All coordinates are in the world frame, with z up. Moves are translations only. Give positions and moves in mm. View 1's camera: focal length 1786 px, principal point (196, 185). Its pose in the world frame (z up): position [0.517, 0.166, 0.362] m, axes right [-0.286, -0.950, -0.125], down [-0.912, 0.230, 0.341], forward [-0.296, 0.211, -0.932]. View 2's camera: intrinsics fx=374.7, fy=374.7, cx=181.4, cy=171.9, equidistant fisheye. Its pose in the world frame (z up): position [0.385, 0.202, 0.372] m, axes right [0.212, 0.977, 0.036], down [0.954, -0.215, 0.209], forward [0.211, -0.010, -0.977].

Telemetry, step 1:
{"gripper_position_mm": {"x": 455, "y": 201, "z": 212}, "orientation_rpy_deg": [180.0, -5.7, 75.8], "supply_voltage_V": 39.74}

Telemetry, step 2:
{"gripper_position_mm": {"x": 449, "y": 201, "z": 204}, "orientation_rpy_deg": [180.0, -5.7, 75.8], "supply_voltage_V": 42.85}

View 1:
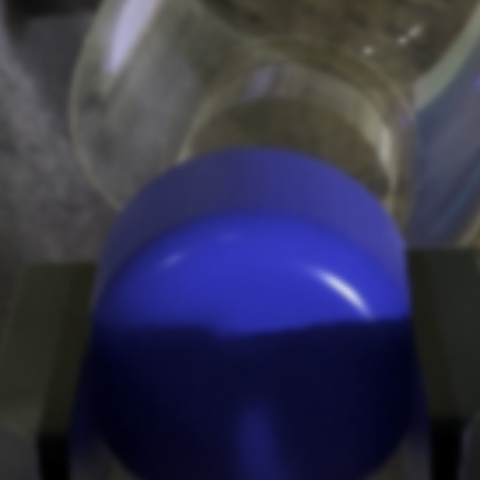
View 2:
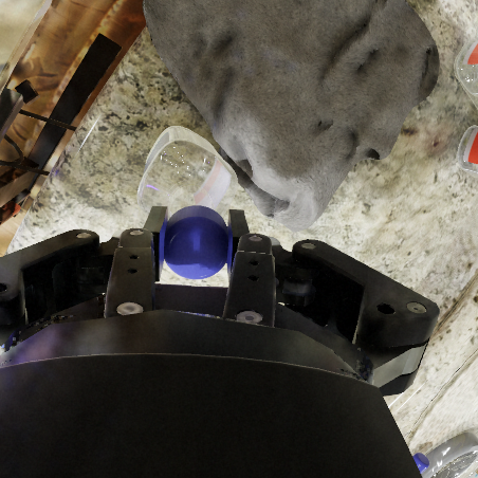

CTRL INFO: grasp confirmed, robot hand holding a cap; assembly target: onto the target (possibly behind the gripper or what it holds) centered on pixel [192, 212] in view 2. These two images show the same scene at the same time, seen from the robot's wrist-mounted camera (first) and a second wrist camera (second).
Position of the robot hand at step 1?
{"x": 455, "y": 201, "z": 212}
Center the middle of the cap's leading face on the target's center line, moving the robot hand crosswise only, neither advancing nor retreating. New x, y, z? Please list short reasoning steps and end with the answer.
Now at {"x": 449, "y": 201, "z": 204}
Move by {"x": -2, "y": 0, "z": 0}
x: 449 - 2 = 447
y: 201 + 0 = 201
z: 204 + 0 = 204
So: {"x": 447, "y": 201, "z": 204}
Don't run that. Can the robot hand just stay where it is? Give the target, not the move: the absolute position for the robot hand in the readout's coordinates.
{"x": 449, "y": 201, "z": 204}
